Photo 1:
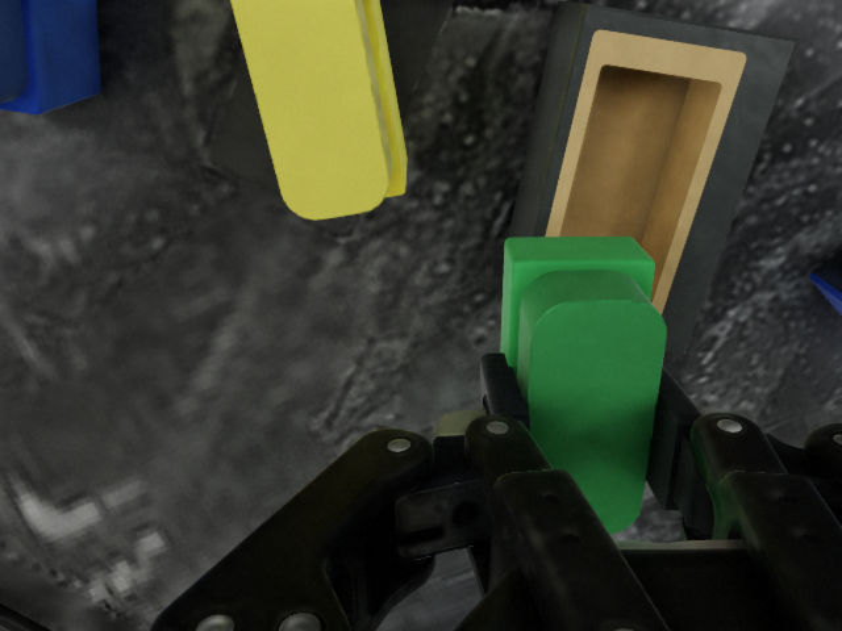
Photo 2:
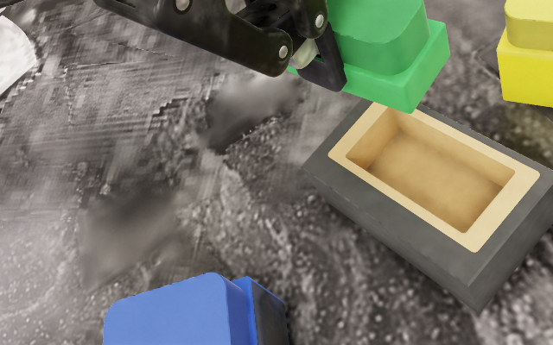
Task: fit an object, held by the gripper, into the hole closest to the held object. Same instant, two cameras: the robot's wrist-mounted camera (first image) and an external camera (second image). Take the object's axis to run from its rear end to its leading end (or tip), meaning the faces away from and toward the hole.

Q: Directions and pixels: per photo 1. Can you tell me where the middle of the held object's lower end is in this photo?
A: (560, 352)

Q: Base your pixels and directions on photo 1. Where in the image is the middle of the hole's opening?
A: (628, 194)

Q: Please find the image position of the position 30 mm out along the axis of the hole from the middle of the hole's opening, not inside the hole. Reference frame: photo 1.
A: (663, 229)

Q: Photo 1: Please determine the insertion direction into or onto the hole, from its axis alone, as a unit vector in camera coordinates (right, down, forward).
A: [0.00, -0.43, 0.90]

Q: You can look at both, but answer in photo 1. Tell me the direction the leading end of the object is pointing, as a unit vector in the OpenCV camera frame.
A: [0.01, -0.40, 0.92]

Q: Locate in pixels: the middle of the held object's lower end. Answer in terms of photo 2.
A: (364, 63)

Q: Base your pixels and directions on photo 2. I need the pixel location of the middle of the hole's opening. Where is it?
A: (423, 163)

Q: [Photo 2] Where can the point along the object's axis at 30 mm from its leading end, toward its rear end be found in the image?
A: (345, 12)

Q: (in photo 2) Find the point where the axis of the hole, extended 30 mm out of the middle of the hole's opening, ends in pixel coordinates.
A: (408, 124)

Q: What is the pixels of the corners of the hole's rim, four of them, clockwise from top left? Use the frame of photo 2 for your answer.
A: (390, 104), (516, 171), (464, 234), (344, 156)

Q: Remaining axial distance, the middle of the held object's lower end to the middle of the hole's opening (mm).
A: 27.4 mm

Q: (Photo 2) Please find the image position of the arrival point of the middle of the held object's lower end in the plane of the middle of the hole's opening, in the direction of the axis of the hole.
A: (380, 100)

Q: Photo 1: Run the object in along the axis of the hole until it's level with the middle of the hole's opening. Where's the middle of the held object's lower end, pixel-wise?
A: (543, 308)

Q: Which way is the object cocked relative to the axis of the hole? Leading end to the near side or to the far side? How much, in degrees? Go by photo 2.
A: far side, 1 degree

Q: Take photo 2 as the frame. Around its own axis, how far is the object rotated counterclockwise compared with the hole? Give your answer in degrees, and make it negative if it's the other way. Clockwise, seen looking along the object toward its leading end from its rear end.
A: 9

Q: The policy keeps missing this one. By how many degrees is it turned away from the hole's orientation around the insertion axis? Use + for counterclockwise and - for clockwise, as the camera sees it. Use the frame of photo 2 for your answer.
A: 9°

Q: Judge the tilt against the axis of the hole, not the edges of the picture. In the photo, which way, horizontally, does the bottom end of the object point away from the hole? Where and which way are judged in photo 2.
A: Left

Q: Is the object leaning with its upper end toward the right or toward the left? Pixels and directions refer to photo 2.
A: Its upper end is leaning toward the right.

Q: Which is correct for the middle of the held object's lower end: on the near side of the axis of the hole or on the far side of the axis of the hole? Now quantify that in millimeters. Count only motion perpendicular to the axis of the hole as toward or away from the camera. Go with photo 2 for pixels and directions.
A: far side, 39.7 mm

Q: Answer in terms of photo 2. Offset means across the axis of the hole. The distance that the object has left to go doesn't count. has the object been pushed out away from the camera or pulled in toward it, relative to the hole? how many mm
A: pushed out away from the camera, 39.7 mm

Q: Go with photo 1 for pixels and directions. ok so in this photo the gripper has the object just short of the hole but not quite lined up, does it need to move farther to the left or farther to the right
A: farther to the right

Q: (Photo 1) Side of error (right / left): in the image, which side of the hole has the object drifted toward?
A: Left
